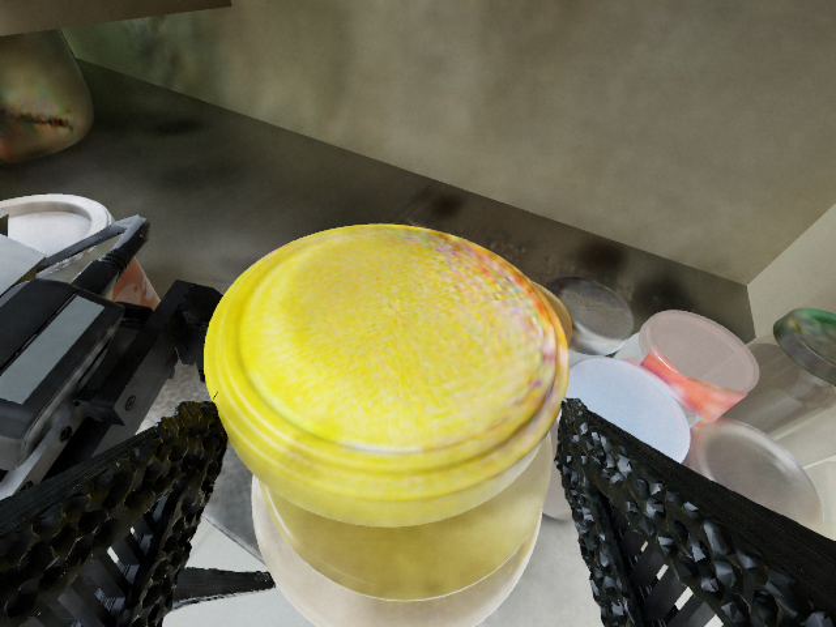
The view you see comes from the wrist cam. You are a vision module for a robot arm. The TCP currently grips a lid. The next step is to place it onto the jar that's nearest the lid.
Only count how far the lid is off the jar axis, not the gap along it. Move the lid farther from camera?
No
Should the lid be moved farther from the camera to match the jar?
No
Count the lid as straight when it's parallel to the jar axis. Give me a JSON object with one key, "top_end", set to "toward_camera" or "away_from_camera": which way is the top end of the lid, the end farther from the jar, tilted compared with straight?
{"top_end": "away_from_camera"}
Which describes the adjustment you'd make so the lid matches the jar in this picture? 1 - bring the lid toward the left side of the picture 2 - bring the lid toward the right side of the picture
2
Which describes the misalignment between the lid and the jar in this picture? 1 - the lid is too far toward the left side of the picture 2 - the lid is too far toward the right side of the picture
1
